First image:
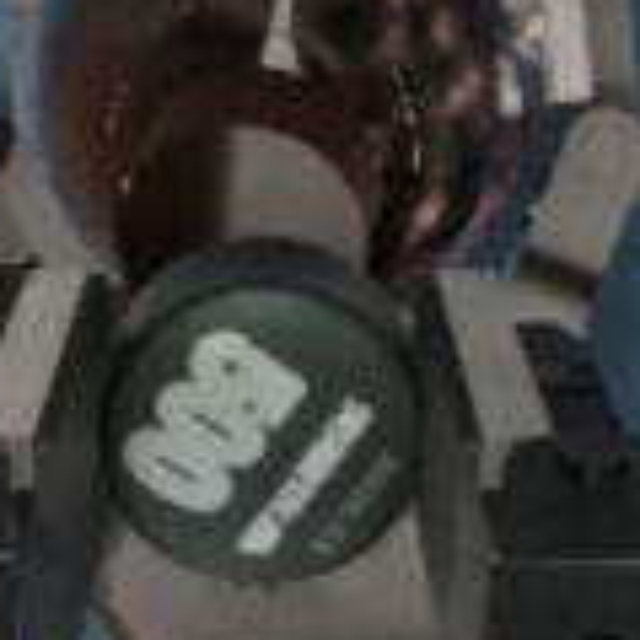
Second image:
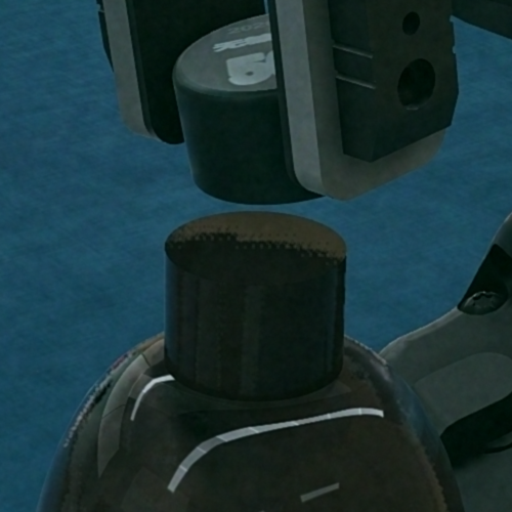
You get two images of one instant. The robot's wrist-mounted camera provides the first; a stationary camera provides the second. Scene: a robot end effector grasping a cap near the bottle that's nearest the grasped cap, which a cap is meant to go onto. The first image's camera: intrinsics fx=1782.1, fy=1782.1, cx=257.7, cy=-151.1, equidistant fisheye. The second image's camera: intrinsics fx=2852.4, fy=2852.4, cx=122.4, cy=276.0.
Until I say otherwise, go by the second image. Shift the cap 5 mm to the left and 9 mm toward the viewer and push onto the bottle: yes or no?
No. Swing the cap's back end 10° to the right and 2° away from the viewer, pivoting on its leading end. Then make that move, and push it straight on.
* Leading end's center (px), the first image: (263, 380)
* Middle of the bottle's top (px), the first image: (239, 243)
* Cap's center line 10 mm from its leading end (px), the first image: (262, 419)
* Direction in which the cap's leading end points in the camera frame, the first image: [0.01, -0.05, 1.00]
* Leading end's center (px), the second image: (295, 157)
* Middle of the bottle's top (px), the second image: (255, 246)
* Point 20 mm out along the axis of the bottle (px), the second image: (257, 105)
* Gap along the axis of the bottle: 9 mm
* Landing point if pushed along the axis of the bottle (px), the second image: (294, 219)
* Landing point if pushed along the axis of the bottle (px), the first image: (272, 335)
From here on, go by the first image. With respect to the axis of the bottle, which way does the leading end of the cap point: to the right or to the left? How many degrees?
3° left
